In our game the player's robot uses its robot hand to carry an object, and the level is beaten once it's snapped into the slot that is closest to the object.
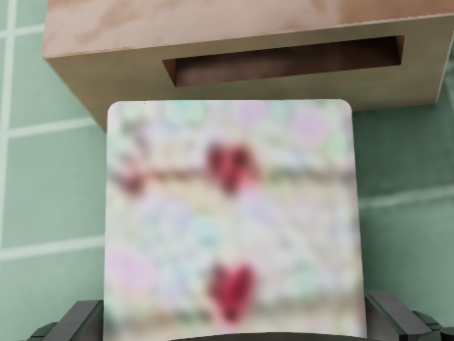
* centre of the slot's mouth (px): [283, 62]
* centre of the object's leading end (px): [228, 103]
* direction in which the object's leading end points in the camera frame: [-0.03, -0.97, 0.24]
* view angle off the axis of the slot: 61 degrees
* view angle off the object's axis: 79 degrees
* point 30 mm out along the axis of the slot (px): [291, 171]
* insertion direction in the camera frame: [-0.04, -0.87, 0.49]
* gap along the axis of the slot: 13.5 mm
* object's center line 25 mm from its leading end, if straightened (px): [232, 202]
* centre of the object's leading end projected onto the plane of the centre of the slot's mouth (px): [227, 55]
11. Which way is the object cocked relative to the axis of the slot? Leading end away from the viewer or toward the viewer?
toward
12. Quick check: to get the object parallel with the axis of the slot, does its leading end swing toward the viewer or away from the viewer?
away
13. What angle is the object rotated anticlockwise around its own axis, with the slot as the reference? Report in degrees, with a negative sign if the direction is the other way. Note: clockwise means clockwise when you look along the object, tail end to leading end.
-9
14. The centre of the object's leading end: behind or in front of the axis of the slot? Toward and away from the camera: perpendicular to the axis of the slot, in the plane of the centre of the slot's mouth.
in front
